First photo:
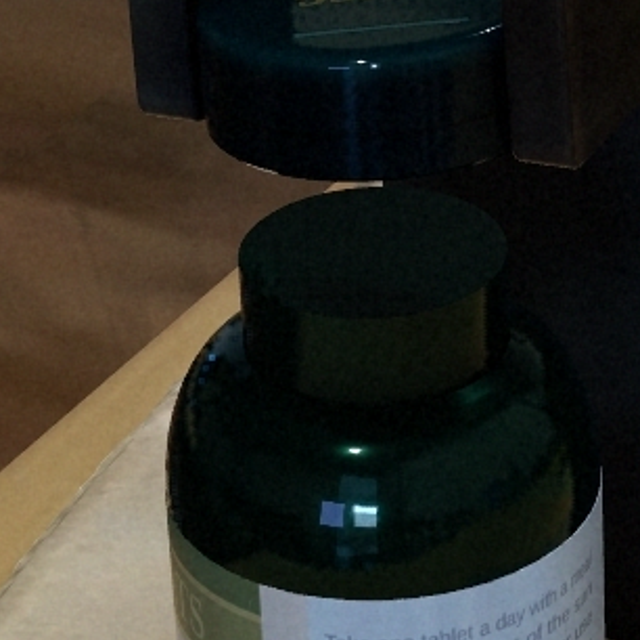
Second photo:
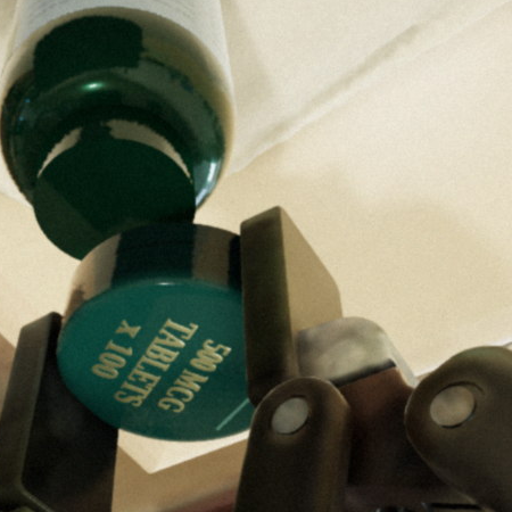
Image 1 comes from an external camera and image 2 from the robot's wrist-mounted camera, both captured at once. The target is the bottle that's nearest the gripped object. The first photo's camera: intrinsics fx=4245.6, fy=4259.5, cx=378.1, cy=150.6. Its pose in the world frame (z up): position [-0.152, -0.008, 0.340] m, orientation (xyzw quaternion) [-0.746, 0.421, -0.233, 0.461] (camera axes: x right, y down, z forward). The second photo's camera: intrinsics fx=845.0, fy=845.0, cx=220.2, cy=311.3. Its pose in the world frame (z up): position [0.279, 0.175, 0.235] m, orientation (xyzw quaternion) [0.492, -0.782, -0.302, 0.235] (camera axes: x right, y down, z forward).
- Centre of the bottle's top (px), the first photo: (372, 250)
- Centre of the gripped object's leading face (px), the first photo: (390, 108)
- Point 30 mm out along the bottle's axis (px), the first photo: (361, 10)
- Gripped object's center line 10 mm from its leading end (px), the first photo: (382, 21)
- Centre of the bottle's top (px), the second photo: (115, 207)
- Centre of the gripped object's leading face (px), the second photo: (183, 310)
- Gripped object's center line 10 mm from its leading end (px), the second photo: (180, 353)
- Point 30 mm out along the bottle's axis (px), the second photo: (112, 320)
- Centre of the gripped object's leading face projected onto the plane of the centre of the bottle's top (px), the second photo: (178, 222)
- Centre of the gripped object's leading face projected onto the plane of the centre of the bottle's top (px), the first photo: (399, 303)
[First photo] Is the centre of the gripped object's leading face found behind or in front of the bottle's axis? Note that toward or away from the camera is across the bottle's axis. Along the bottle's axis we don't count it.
In front
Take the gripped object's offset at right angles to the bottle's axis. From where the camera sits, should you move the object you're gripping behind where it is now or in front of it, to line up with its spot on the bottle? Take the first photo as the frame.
Behind
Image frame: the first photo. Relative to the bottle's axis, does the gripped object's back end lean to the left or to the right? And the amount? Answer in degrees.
Left, 3°
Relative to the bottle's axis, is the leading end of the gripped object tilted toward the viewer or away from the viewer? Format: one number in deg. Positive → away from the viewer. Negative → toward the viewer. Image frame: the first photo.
-5
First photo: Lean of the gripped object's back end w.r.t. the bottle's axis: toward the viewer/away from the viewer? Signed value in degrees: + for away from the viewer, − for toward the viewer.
5
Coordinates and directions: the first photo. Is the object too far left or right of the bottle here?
right
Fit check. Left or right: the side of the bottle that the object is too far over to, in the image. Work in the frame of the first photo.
Right
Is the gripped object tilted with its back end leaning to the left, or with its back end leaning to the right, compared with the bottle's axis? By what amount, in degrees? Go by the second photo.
Left, 5°
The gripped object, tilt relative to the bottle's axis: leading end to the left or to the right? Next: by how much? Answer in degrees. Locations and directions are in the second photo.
Right, 5°
